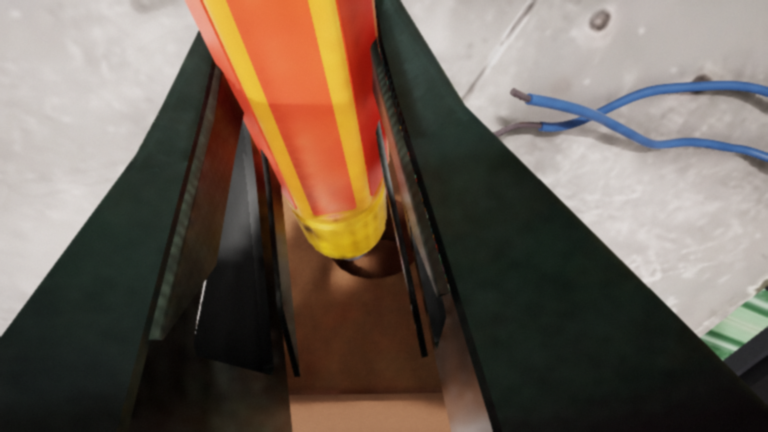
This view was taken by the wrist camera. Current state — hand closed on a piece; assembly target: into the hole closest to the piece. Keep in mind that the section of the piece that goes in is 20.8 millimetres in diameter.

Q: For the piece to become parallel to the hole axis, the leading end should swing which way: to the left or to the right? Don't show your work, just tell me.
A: left
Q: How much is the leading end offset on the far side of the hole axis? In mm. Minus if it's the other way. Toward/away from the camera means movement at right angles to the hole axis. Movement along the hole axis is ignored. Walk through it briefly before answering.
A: Leading end at (352, 243), hole at (375, 235)
Gap along the axis ≈ 1.2 mm
Pushed straight in, it lands at (352, 246)
Its miss has a component of 7.6 px nearer to the camera
Scale that way ≈ 3.06 px/mm
Offset = 7.6 / 3.06 = 2.5 mm
Answer: -2.5
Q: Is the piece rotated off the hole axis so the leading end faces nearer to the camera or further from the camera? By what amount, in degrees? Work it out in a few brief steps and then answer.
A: If it were straight, the piece would be seen about 34° from end-on
It's seen about 24° from end-on
Its tail end leans 34 - 24 = 10° nearer to the camera, so its leading end points further from the camera
Answer: 10° further
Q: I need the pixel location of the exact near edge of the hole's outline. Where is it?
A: (381, 278)
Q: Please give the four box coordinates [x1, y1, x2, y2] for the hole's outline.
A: [326, 197, 423, 278]
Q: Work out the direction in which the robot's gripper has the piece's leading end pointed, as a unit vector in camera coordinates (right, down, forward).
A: [0.07, 0.44, 0.89]
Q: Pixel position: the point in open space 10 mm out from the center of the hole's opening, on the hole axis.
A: (373, 213)
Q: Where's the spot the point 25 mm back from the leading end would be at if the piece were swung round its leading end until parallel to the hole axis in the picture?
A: (342, 183)
